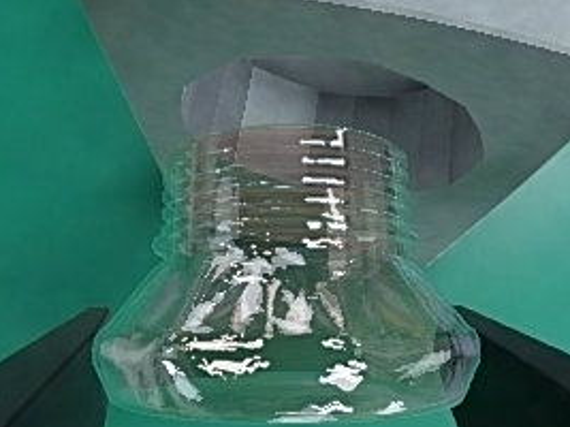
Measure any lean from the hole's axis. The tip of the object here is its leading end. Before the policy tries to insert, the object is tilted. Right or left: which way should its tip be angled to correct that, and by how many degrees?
Right, 10.4 degrees

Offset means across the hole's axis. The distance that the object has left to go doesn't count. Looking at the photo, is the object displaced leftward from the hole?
Yes

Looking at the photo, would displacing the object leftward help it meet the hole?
No

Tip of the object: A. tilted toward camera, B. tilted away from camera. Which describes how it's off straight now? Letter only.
A

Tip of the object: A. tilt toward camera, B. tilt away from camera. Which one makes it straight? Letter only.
B
